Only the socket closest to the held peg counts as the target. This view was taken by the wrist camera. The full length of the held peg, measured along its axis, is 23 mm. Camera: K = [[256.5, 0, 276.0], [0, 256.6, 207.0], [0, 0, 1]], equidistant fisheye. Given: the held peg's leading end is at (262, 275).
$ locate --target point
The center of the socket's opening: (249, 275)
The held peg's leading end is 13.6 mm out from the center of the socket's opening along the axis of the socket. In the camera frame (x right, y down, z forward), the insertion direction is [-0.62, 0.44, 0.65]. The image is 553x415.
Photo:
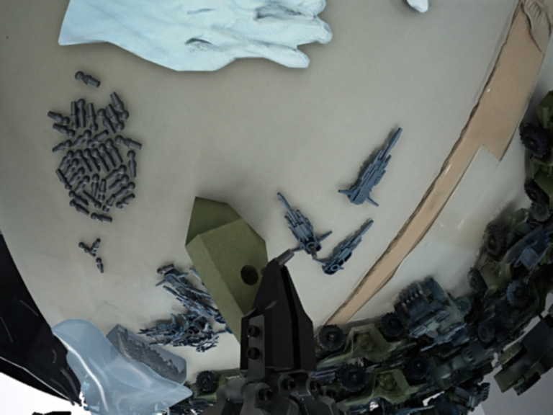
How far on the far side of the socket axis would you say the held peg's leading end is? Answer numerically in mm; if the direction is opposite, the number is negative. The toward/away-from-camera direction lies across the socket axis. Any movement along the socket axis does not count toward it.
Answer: -2.3
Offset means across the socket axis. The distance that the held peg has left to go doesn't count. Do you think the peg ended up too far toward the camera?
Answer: Yes
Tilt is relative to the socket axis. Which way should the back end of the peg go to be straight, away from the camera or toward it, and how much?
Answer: Toward the camera, 22 degrees.
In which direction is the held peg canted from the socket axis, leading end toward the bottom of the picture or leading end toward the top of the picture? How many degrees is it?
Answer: down, 13°
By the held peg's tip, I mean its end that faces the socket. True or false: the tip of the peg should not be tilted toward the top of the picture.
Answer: False
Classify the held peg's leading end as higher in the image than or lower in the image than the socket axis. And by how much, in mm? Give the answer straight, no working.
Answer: lower, 3.4 mm
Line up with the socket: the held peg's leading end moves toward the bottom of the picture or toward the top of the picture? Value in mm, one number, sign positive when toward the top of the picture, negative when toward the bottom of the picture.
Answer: 3.4
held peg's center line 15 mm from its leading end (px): (280, 260)
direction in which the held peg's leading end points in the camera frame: [-0.71, 0.65, 0.27]
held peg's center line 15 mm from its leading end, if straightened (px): (278, 268)
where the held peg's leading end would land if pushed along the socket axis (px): (249, 281)
